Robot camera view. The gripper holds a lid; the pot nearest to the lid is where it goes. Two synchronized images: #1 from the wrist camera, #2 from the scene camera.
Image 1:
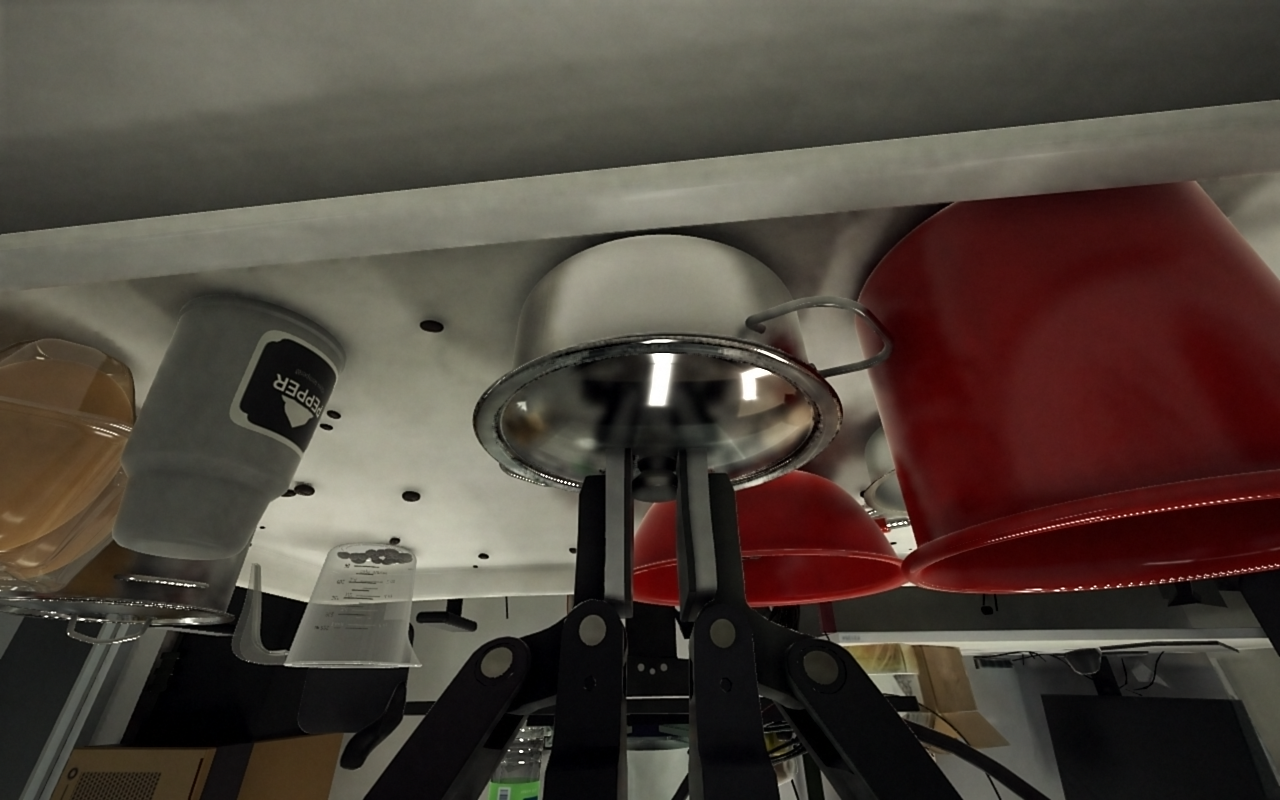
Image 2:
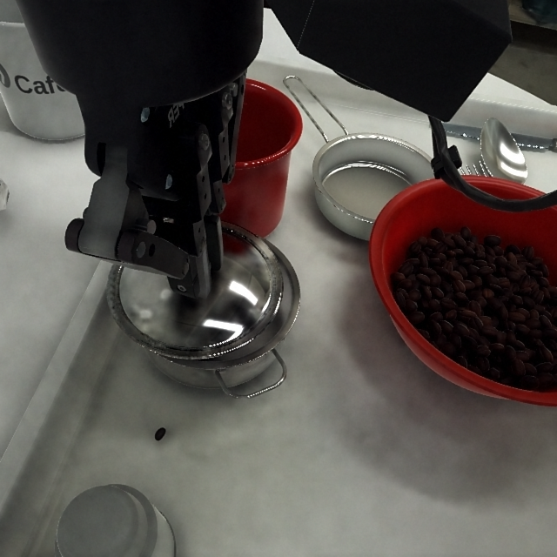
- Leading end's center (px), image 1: [655, 435]
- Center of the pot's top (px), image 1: [660, 436]
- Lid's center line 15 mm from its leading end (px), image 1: [656, 487]
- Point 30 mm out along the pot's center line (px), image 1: [663, 538]
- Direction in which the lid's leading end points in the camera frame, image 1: [-0.01, -0.87, 0.49]
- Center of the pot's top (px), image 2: [213, 289]
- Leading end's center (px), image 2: [196, 283]
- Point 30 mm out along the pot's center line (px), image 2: [213, 256]
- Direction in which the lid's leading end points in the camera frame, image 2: [-0.10, 0.60, 0.80]
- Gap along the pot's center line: 0.42 cm
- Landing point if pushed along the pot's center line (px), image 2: [196, 287]
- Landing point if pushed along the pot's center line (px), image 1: [655, 421]
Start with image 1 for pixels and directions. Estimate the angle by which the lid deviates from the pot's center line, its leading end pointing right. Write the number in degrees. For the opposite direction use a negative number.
0
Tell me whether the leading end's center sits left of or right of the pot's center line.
Left
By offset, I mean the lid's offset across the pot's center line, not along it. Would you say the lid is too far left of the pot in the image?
Yes
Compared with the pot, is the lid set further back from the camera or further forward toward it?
Further forward
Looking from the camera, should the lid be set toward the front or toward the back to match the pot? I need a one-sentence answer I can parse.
It should be set toward the back.
